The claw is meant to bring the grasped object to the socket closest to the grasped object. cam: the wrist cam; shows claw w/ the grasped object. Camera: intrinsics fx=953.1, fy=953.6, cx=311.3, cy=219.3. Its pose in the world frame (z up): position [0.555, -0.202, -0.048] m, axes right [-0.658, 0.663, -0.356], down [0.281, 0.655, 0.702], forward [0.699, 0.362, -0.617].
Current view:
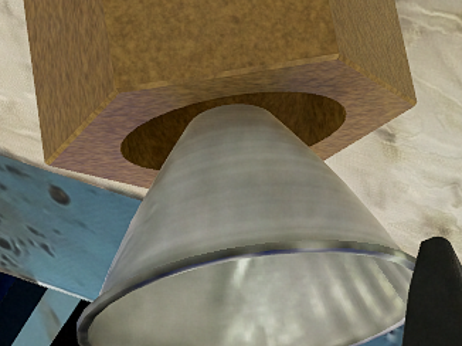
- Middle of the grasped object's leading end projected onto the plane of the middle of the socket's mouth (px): (228, 114)
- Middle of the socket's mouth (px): (234, 135)
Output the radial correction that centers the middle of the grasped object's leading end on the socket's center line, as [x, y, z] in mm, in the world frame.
[8.0, 5.4, -4.9]
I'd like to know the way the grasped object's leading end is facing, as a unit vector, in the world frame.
[0.14, -0.55, -0.83]
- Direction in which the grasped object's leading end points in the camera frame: [-0.16, -0.90, 0.41]
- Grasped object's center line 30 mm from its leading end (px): (258, 313)
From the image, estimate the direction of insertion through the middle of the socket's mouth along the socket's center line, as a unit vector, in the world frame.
[0.00, -0.67, -0.74]
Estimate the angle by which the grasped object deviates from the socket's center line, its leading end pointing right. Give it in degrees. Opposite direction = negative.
1
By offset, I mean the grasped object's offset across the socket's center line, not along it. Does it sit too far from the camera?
No.
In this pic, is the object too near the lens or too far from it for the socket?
Too near
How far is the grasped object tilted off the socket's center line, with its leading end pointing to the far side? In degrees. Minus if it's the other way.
12
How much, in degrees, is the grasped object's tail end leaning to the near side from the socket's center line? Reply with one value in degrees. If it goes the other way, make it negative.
12
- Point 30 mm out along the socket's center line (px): (266, 315)
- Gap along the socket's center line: 2 mm
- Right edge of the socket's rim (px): (346, 116)
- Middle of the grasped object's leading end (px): (231, 128)
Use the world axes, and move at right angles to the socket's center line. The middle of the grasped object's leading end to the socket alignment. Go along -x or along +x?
+x
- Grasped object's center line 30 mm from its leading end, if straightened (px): (265, 322)
